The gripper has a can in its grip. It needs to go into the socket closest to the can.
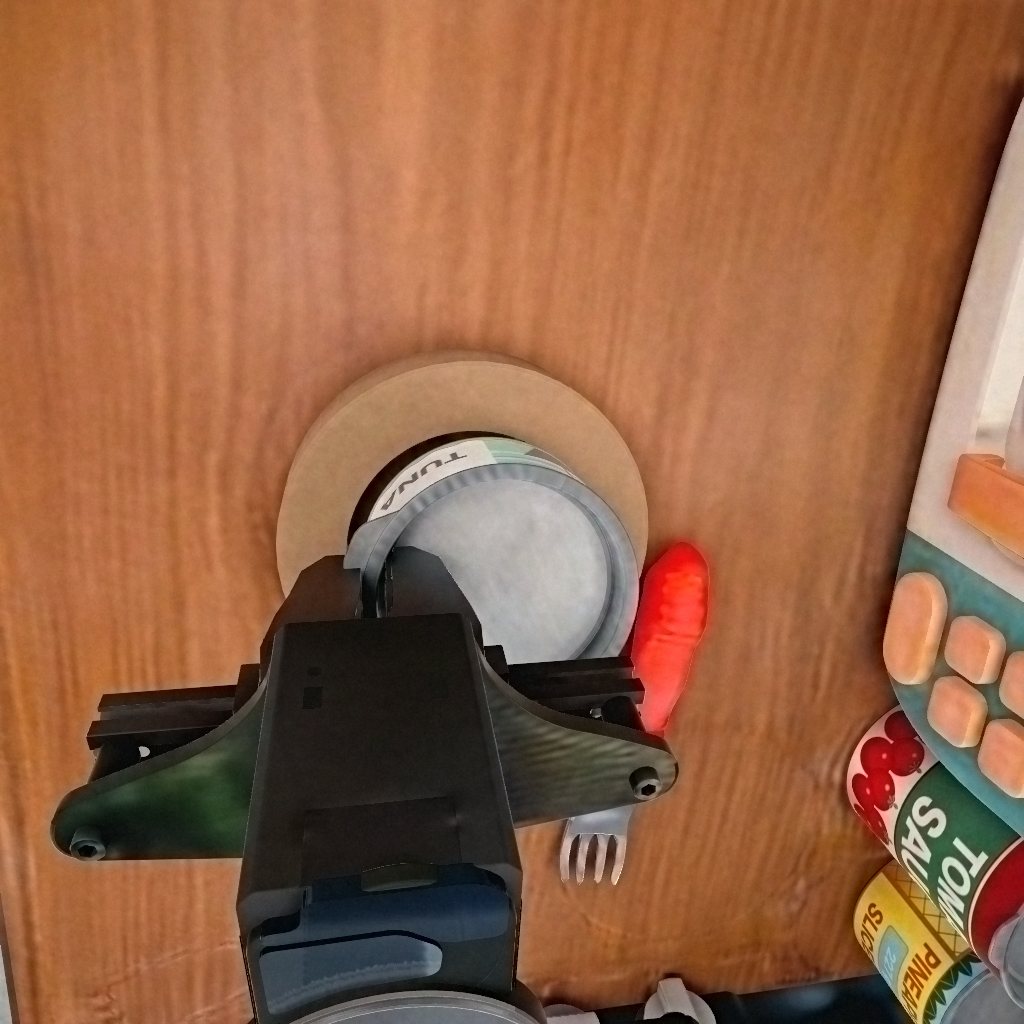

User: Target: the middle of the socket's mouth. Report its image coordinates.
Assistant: (470, 549)
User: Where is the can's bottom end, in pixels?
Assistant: (483, 553)
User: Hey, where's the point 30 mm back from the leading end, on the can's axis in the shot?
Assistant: (503, 597)
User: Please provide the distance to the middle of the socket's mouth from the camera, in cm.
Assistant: 22.8 cm
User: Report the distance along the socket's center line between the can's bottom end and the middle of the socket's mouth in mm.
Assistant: 10 mm
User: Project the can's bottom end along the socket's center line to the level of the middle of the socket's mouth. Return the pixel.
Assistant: (478, 540)
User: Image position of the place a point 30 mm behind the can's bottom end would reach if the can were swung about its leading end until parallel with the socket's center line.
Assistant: (502, 603)
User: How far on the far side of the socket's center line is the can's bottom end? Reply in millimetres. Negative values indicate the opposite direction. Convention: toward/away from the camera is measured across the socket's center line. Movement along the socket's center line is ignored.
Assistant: -2
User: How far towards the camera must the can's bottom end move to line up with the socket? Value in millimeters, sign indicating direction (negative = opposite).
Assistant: -2
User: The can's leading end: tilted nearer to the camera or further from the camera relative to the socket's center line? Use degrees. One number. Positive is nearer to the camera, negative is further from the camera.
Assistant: -2
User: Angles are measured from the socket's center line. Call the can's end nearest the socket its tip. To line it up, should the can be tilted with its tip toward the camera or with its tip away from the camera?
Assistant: Tilt it 2° with its tip toward the camera.
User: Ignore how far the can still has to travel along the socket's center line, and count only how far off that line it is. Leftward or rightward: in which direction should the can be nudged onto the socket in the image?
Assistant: Leftward
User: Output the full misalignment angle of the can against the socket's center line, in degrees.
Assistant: 3°
